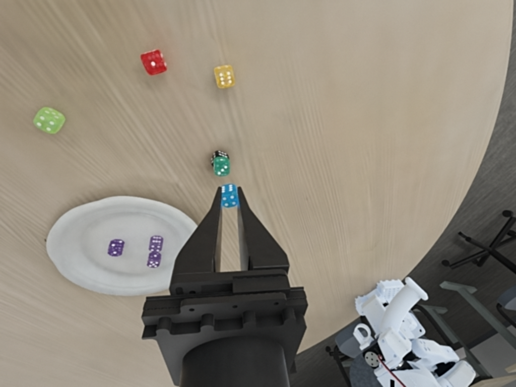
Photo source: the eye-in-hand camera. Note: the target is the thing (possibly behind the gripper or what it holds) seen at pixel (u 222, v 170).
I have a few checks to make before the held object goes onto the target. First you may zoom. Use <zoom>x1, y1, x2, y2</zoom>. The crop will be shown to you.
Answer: <zoom>180, 150, 280, 250</zoom>
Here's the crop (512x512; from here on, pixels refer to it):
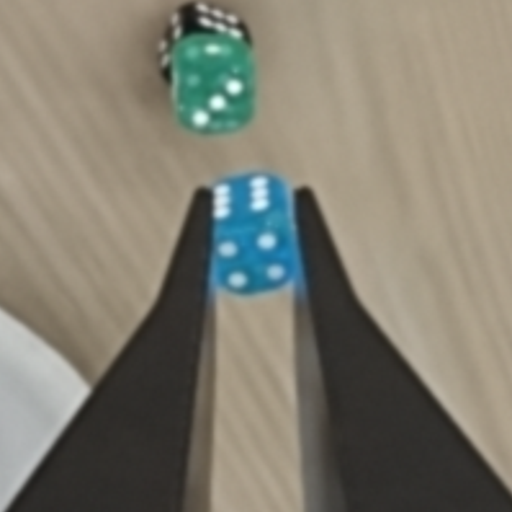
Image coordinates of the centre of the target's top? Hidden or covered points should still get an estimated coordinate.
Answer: (217, 102)
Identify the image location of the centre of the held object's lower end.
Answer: (250, 207)
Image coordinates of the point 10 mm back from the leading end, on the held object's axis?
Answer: (251, 245)
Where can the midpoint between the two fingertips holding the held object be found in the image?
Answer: (258, 217)
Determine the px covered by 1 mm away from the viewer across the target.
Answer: 4.9
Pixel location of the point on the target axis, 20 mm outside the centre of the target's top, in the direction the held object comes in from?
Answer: (230, 162)
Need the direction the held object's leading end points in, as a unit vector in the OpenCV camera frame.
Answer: [-0.11, -0.58, 0.81]
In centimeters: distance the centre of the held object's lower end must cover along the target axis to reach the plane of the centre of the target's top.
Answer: 3.00 cm
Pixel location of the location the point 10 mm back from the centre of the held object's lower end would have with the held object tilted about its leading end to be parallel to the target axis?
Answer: (258, 244)
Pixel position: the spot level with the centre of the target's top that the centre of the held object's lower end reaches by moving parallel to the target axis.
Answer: (228, 113)
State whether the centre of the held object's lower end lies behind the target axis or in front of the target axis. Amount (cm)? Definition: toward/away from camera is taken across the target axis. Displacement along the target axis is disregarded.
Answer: 0.27 cm behind
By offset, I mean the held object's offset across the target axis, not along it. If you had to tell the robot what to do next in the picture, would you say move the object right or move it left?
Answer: I'd say move it left.
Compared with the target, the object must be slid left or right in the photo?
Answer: Left
